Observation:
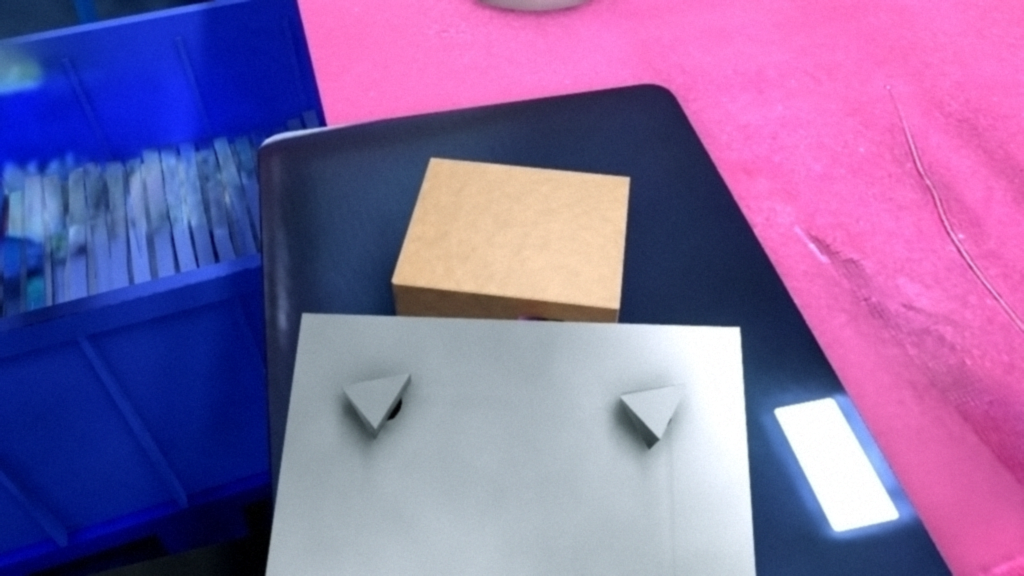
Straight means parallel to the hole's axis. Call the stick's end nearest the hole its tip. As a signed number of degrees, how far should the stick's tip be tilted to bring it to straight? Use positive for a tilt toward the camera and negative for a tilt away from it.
+10°
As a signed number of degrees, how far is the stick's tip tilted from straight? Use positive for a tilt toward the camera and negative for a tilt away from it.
-10°
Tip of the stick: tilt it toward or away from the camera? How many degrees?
Toward, 10°
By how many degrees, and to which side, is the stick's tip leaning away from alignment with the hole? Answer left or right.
5 degrees, left
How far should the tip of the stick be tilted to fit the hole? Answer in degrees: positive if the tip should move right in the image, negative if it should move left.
+5°
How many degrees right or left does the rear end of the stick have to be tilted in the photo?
5° left.
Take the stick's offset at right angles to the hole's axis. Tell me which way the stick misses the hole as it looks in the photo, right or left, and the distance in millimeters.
Left, 5.6 millimeters
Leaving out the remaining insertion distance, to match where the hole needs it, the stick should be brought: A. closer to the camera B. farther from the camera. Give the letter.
B
